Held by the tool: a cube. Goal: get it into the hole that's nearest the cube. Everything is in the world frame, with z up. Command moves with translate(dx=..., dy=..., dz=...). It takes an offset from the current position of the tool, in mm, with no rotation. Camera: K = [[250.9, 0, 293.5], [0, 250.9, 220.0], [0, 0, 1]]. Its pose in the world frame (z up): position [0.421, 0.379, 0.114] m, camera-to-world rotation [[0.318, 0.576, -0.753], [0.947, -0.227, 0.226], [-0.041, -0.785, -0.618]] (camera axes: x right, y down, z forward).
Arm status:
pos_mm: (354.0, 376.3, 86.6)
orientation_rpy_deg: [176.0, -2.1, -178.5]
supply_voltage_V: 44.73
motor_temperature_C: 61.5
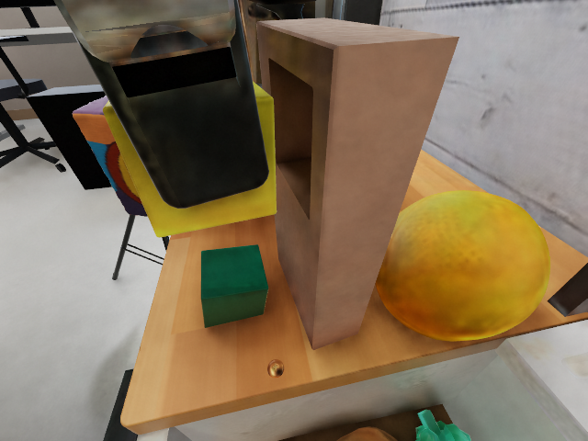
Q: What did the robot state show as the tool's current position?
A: (354.0, 376.3, 86.6)
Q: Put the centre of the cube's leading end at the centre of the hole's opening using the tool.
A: translate(dx=0.2, dy=8.1, dz=-0.1)
